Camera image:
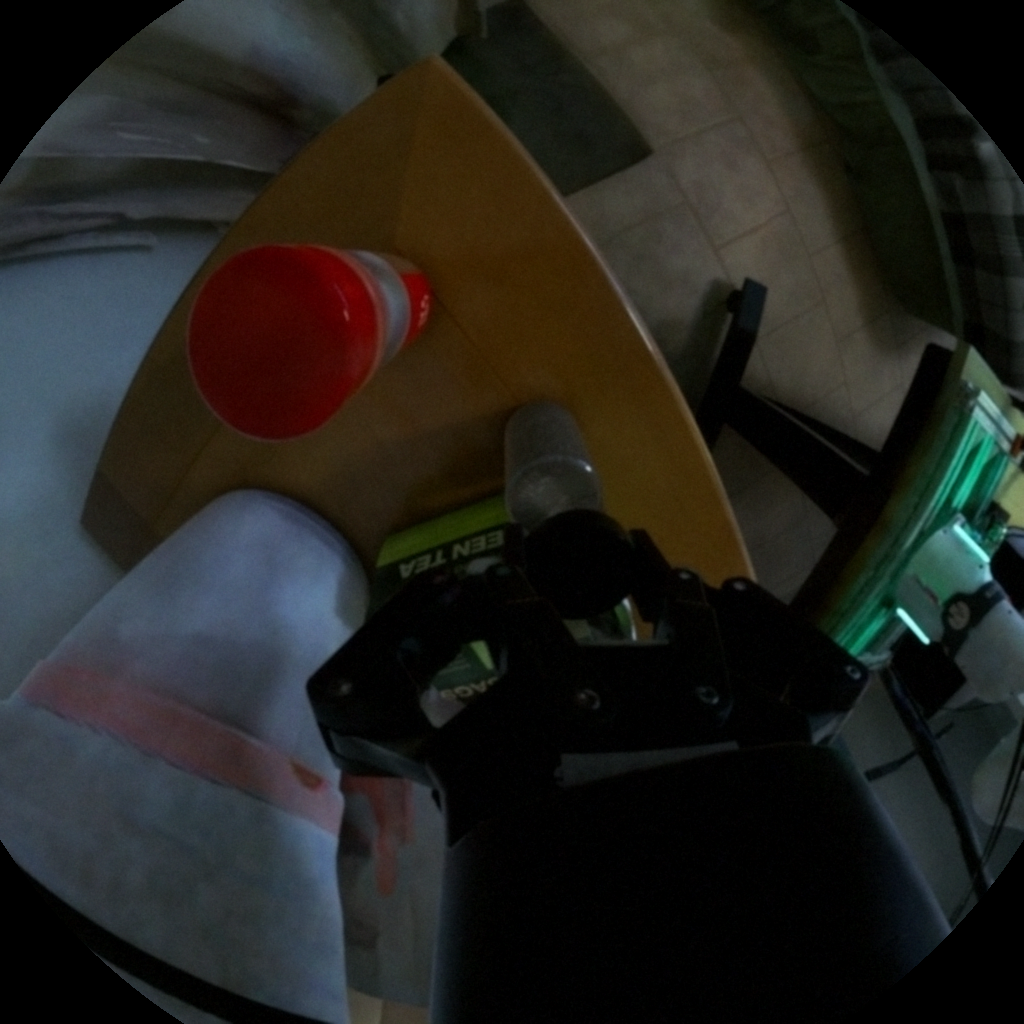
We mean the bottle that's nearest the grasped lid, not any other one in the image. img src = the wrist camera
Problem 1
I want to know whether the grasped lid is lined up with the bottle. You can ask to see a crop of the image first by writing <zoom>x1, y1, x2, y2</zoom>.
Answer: <zoom>430, 420, 690, 680</zoom>
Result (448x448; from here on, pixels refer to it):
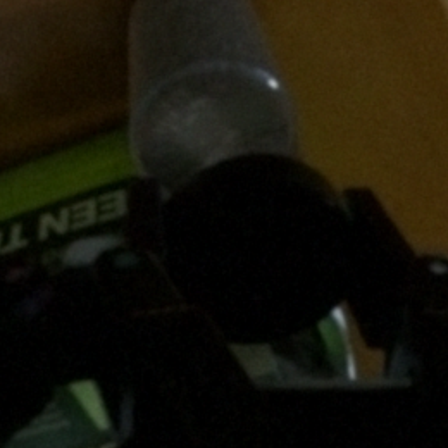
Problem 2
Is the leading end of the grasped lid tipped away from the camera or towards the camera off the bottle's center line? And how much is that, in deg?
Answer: away, 4°
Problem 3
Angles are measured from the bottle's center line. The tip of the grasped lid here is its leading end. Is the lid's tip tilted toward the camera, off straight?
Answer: No.
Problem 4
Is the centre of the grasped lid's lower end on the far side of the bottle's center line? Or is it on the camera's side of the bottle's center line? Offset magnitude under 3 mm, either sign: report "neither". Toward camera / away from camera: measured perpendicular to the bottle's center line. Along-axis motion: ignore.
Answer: far side
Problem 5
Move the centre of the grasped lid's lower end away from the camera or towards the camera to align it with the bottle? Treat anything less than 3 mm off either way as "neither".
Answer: towards
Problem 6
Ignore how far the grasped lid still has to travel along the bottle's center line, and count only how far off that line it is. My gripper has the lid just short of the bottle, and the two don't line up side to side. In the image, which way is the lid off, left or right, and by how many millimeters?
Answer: Right, 3.7 mm
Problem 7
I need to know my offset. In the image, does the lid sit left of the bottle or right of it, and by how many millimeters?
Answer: Right of it, 3.7 mm
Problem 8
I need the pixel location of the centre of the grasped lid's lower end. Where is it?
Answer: (252, 239)
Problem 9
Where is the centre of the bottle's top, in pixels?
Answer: (216, 144)
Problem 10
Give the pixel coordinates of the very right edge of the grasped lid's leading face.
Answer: (348, 218)
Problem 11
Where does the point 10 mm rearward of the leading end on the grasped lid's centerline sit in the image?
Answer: (258, 265)
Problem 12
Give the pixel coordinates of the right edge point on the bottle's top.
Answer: (289, 128)
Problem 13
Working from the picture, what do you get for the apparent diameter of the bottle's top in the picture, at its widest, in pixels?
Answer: 148 px
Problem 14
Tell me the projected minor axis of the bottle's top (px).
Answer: 125 px
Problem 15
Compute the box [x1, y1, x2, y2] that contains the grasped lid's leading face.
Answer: [154, 152, 348, 313]
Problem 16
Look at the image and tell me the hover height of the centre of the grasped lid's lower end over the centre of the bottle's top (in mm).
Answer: 24.5 mm
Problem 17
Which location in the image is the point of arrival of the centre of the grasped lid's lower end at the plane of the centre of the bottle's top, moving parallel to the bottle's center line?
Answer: (239, 178)
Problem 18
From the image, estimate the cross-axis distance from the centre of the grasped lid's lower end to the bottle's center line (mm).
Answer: 12.2 mm
